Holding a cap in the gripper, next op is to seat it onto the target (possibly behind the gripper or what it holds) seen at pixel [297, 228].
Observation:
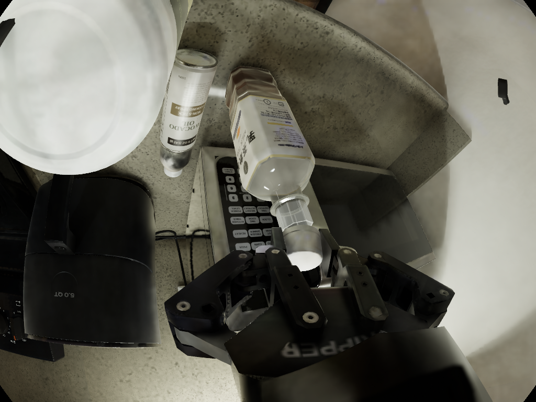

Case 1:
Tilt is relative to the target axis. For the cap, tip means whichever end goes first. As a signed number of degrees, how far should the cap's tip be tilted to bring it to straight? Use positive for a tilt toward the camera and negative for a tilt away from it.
+19°
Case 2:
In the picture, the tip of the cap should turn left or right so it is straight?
left
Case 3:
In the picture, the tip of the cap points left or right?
right
